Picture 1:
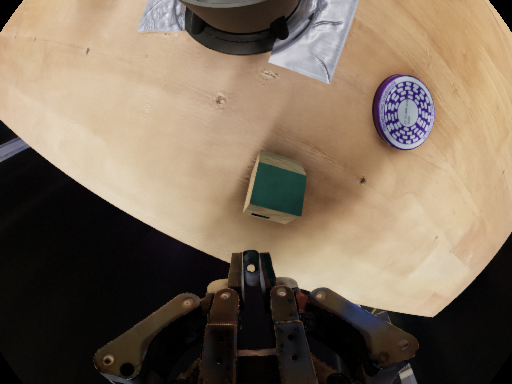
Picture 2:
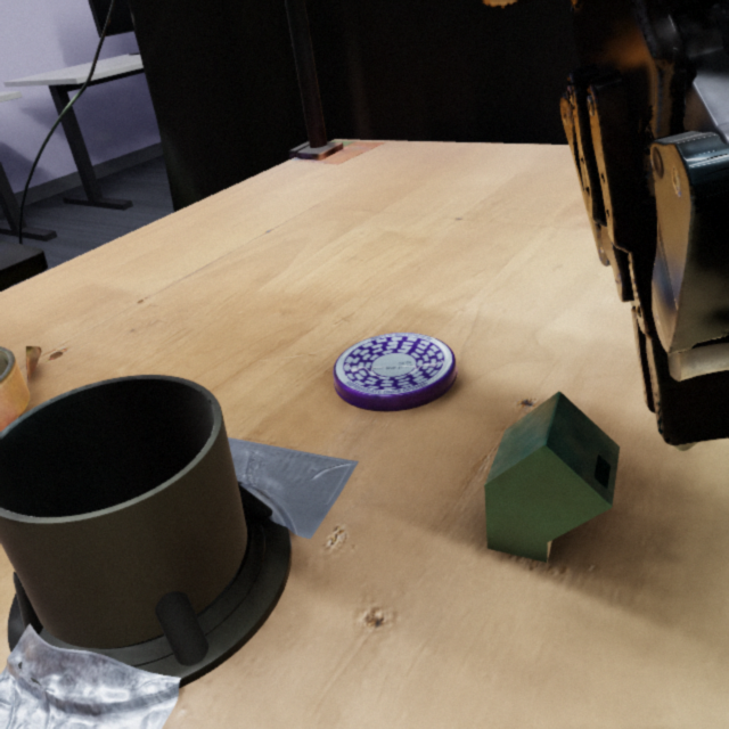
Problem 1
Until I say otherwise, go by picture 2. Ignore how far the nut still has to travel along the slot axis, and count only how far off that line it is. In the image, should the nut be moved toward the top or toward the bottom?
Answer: Top

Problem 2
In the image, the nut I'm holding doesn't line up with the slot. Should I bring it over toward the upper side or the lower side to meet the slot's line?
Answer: upper

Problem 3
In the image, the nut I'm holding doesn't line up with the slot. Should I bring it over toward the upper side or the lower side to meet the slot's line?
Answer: upper

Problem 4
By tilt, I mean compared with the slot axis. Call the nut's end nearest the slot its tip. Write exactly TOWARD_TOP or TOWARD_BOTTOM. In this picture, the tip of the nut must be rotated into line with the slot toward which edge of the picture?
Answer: TOWARD_TOP

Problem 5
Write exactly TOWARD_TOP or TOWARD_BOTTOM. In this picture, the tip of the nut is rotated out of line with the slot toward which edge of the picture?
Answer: TOWARD_BOTTOM

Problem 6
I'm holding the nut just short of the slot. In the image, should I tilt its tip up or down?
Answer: Up

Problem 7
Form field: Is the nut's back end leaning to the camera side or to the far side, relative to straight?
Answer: The back end leans 12° to the far side.

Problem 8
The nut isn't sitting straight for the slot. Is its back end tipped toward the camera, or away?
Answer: Away

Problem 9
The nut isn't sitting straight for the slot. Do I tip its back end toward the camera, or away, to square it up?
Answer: Toward
